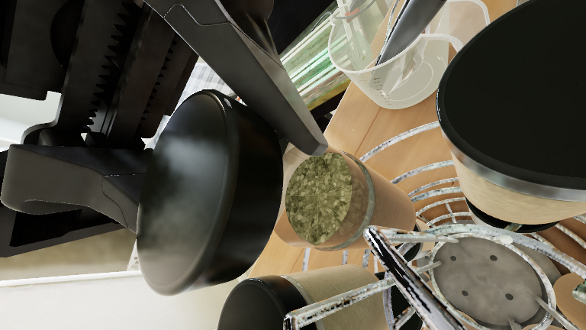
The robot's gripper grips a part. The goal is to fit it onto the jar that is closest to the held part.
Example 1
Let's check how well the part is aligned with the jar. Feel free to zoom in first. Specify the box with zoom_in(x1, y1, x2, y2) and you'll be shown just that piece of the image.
zoom_in(100, 20, 410, 330)
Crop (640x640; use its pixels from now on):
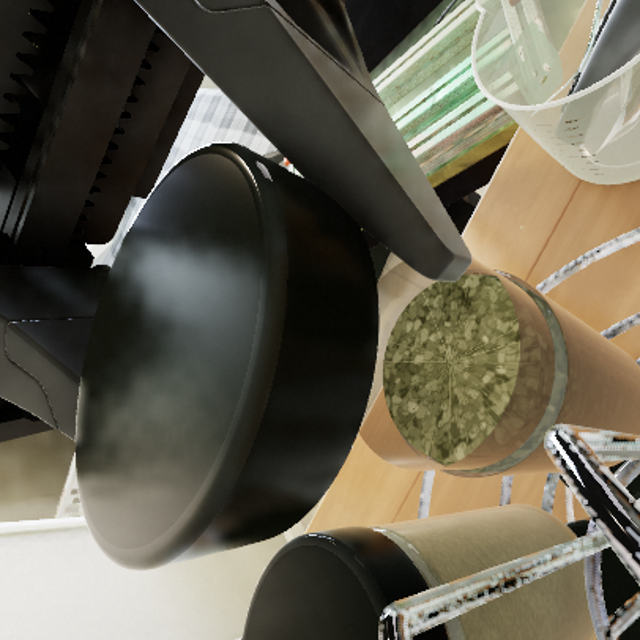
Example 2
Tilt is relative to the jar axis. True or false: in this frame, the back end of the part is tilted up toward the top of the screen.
False
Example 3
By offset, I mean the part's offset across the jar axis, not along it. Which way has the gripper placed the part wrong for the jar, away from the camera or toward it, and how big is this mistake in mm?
Away from the camera, 1 mm.
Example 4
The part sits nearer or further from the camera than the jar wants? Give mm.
Further, 1 mm.
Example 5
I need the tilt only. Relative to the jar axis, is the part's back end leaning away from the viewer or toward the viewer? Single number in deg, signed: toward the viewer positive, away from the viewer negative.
4
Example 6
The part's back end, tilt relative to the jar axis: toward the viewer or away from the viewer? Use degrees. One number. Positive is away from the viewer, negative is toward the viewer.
-4
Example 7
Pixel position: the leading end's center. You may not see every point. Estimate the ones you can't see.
(251, 346)
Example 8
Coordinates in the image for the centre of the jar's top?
(450, 362)
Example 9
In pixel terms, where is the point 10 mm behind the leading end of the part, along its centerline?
(171, 335)
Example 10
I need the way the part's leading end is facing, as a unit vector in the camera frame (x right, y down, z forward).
[0.62, 0.22, 0.75]
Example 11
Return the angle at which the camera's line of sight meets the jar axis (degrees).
36°
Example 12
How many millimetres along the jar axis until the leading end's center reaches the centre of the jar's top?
42 mm
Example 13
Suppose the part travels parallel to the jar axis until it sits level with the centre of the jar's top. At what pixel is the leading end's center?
(438, 387)
